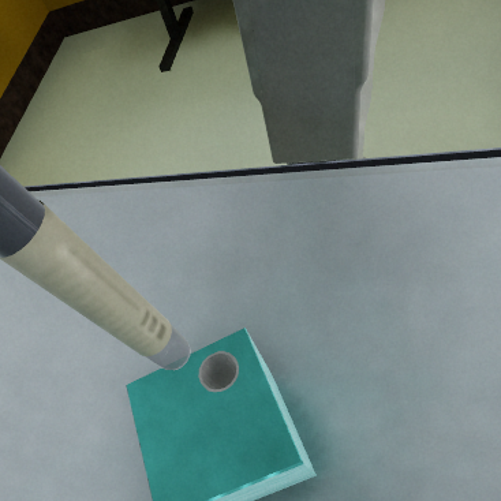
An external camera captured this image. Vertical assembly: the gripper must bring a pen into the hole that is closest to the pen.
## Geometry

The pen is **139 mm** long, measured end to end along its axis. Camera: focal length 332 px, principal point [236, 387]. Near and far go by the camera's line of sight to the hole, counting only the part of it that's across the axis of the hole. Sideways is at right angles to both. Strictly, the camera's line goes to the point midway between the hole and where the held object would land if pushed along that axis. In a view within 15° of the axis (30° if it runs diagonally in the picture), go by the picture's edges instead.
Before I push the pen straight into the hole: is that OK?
No. Swing the pen's top 5° to the near side, pivoting on its leading end. Move the pen 5 mm toward the top of the picture and 5 mm to the near side. Then push it straight in.
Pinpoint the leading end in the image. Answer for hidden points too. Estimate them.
[177, 356]
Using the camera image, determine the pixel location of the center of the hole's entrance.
[218, 371]
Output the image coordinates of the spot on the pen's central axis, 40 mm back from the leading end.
[39, 245]
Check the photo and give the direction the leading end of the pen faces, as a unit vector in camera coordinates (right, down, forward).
[0.36, 0.33, 0.87]
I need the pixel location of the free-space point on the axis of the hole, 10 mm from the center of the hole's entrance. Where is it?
[204, 357]
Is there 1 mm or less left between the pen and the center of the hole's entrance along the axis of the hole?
No
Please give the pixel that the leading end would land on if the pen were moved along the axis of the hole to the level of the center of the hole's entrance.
[195, 372]
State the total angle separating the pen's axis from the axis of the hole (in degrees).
5°
